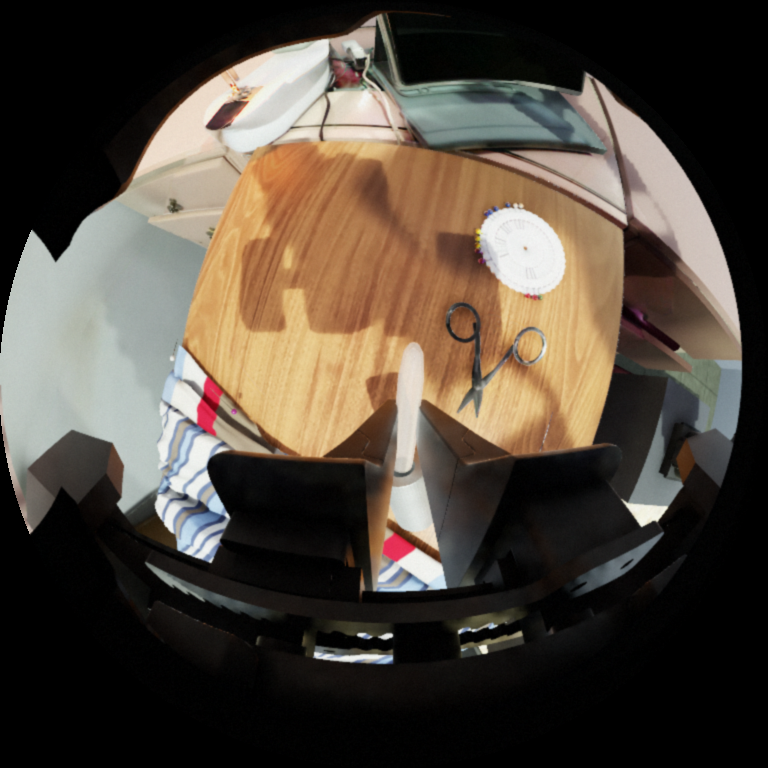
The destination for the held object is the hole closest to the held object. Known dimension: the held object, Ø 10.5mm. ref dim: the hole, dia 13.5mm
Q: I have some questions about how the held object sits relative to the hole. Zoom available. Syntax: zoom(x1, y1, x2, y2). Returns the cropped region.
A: zoom(320, 380, 420, 480)
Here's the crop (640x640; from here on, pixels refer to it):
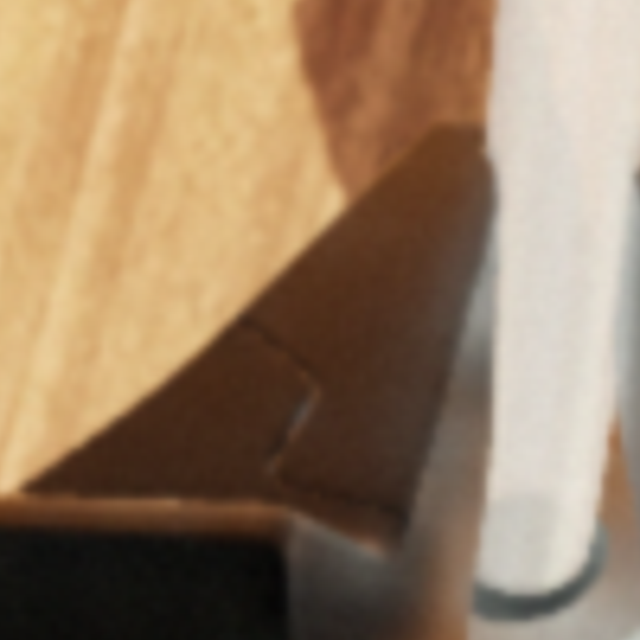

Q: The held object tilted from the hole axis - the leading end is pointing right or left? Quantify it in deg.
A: 13° left

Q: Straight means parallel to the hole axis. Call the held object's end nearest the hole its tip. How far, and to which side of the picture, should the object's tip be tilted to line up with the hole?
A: 13° to the right

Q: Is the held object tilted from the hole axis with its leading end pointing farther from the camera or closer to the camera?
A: Farther

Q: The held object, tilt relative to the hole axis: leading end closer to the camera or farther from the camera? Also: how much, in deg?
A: 12° farther

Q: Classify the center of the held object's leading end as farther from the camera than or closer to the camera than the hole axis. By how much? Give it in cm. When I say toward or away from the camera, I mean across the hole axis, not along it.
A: 0.01 cm closer
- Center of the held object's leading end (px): (522, 537)
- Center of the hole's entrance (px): (523, 556)
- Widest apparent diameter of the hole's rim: 173 px
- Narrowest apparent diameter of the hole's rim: 124 px
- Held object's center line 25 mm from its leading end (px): (546, 332)
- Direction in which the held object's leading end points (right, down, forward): [-0.01, 0.77, 0.64]
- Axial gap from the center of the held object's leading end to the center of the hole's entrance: 0.22 cm
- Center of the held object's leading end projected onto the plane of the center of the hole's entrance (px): (527, 555)
